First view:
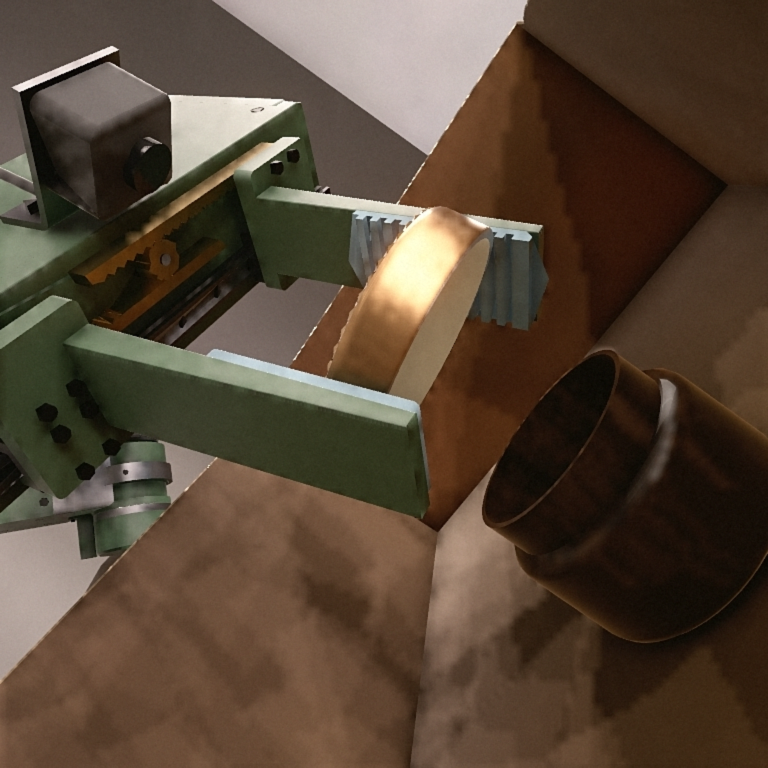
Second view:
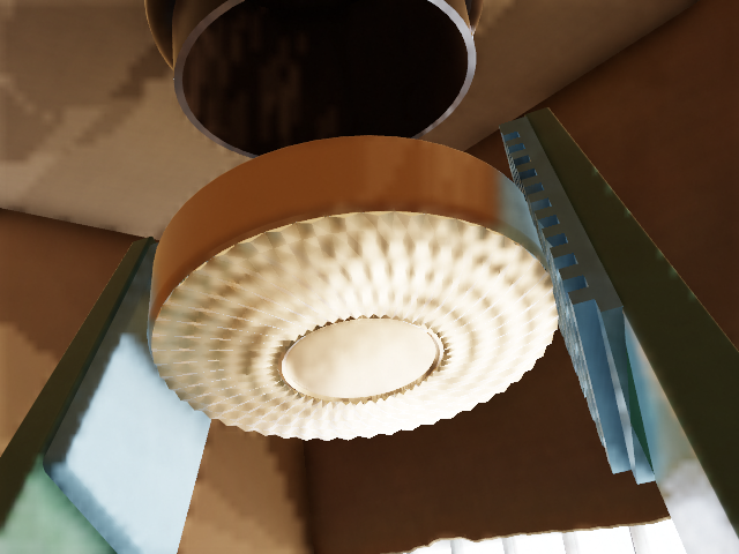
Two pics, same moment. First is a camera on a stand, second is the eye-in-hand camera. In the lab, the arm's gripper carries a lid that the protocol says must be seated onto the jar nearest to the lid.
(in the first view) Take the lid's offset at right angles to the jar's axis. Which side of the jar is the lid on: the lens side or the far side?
the lens side

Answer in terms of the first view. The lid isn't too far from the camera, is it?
No, it isn't.

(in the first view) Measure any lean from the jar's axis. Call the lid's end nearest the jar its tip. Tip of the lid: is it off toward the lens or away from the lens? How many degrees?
Toward the lens, 14°

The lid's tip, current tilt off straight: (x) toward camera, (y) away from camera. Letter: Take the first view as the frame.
x

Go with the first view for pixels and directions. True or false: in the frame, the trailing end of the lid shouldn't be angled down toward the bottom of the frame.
True

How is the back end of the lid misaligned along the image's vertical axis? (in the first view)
Tilted down

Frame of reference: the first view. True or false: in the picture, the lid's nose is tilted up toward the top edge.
True

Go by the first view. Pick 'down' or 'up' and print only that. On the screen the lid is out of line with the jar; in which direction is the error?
up

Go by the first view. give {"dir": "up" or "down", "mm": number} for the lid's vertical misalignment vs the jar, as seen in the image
{"dir": "up", "mm": 1.5}
